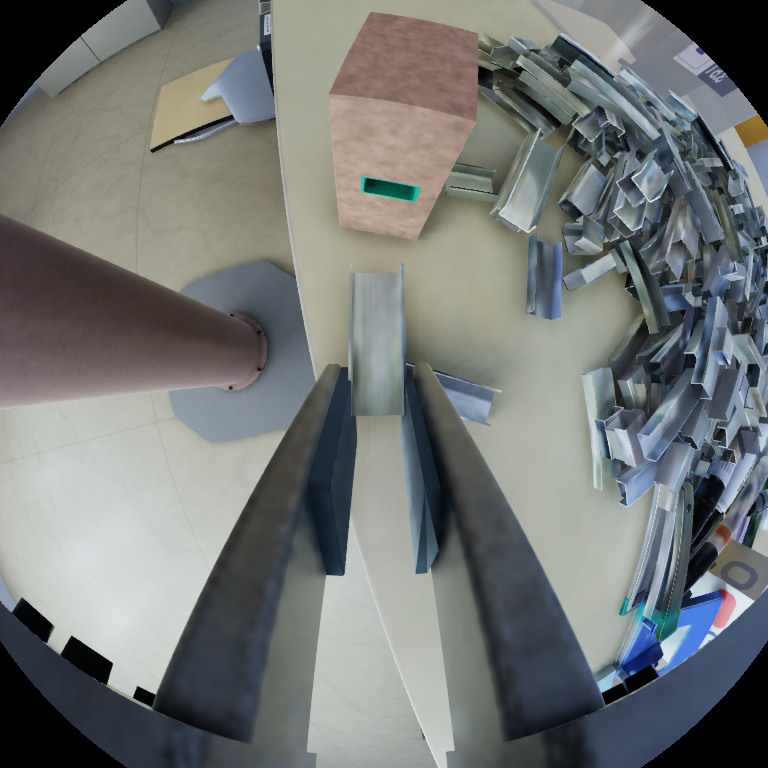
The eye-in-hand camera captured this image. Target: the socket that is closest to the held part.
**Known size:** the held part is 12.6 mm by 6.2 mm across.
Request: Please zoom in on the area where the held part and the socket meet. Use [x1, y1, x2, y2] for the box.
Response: [170, 90, 560, 480]
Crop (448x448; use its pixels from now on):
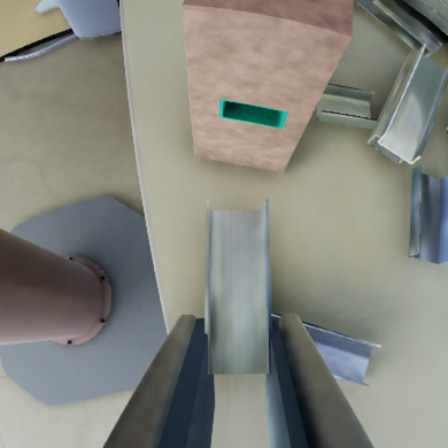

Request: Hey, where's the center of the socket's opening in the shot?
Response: (252,114)

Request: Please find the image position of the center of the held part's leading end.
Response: (237,205)

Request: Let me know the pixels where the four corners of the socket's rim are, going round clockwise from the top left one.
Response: (223,100), (284,112), (278,127), (222,117)

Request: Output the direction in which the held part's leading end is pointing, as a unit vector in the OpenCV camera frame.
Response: [-0.01, -1.00, 0.08]

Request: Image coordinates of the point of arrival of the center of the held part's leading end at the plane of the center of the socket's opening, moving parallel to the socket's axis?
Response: (255,114)

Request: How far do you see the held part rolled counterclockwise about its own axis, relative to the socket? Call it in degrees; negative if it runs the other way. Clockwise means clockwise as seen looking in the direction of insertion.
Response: 4.5

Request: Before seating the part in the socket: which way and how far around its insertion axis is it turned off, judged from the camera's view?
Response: counterclockwise 4.5°

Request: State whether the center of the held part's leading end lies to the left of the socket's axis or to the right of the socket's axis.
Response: Right

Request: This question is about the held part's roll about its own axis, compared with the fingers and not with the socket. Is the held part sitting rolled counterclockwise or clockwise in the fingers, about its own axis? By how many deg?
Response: Clockwise, 0.6°

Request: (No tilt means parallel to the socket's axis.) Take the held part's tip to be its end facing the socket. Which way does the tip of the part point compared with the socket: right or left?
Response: Left

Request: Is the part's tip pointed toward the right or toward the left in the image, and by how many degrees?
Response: Toward the left, 9.6°

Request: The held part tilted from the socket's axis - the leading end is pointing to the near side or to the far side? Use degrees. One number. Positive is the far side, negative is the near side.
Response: 7.0

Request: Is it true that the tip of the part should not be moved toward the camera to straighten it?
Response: No
